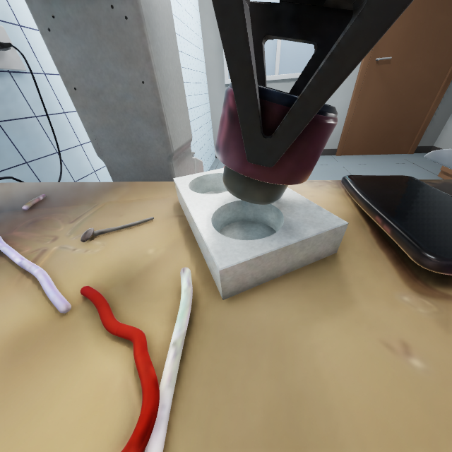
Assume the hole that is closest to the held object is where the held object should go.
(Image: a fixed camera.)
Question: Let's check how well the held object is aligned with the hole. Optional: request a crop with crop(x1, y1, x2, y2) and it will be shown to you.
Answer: crop(150, 40, 370, 260)
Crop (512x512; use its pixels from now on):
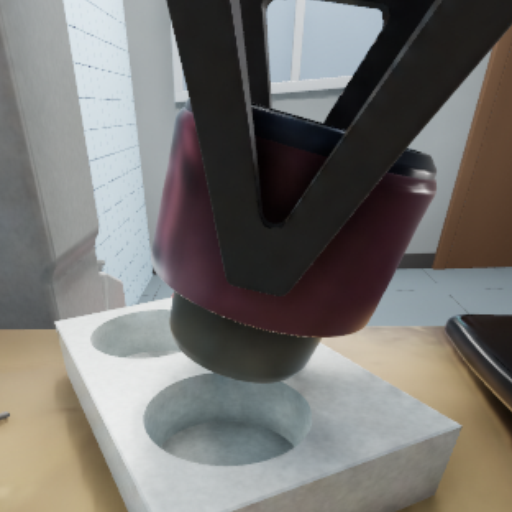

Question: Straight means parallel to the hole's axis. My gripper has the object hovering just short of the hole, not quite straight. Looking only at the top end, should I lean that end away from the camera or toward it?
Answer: Away from the camera.

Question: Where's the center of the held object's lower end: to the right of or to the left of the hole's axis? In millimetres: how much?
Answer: Right, 3.0 mm

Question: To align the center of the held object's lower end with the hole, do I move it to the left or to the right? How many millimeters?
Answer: Left, 3.0 mm

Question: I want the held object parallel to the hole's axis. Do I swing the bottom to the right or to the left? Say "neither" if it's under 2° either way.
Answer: Right

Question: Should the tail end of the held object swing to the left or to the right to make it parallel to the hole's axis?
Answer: Left

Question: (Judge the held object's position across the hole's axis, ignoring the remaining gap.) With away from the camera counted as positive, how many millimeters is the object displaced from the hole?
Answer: 19.5 mm

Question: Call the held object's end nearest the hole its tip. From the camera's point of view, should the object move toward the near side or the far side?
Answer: Toward the near side.

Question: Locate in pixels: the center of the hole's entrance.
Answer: [226, 411]

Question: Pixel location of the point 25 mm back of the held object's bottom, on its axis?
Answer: [260, 276]

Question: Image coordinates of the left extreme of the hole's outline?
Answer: [144, 411]

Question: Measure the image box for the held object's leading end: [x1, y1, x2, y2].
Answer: [170, 315, 299, 385]

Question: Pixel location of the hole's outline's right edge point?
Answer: [312, 412]

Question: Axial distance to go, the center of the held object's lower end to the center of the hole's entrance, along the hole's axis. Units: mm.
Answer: 13.9 mm

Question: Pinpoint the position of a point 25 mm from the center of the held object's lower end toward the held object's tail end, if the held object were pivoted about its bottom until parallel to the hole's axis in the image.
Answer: [237, 273]

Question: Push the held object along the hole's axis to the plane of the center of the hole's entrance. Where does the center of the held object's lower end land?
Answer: [235, 382]
